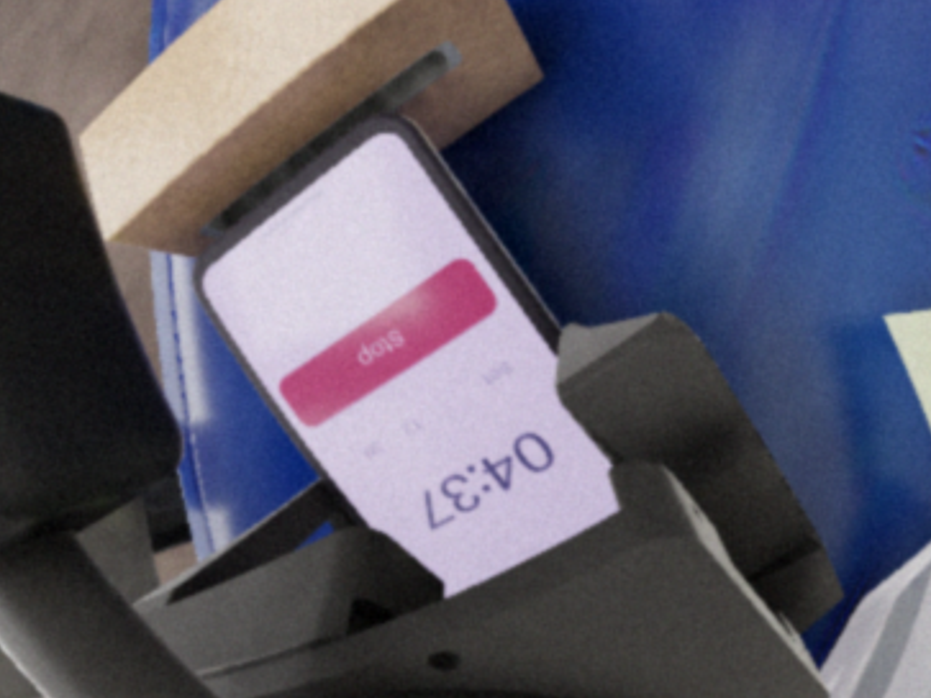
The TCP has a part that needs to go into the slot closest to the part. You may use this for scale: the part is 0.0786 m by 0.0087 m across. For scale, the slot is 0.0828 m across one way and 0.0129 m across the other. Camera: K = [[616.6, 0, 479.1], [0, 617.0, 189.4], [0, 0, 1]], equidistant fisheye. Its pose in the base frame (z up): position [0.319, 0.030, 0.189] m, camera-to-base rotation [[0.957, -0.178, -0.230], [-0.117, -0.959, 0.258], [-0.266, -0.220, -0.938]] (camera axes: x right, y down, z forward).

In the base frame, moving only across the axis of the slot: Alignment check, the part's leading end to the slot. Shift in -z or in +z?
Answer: -z
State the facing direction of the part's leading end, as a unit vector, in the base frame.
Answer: [-0.42, 0.87, 0.26]
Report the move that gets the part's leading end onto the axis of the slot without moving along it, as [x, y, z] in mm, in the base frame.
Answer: [12.1, 5.5, -7.6]
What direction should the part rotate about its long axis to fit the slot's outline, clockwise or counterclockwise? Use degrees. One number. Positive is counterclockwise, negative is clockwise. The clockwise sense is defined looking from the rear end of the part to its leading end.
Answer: -0.2
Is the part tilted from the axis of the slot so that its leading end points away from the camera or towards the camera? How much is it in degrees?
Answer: 13.9° towards
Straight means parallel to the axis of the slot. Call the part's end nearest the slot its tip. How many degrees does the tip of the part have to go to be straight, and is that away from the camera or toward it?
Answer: 13.9°, away from the camera
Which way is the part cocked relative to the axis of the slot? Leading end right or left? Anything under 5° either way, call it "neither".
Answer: left
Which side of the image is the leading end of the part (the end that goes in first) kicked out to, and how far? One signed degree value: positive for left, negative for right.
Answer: 6.6°
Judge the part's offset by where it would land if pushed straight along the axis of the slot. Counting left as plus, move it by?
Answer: -15.1 mm
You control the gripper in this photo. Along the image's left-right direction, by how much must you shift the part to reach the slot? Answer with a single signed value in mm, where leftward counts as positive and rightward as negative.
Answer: -15.1 mm
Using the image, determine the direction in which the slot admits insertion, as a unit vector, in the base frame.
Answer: [-0.42, 0.91, 0.00]
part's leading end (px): (281, 188)
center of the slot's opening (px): (323, 147)
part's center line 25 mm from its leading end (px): (332, 267)
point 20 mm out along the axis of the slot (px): (354, 206)
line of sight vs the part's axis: 75.4°
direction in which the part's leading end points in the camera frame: [-0.58, -0.81, 0.07]
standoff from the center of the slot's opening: 6.9 mm
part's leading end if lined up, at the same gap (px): (333, 166)
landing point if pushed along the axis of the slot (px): (272, 168)
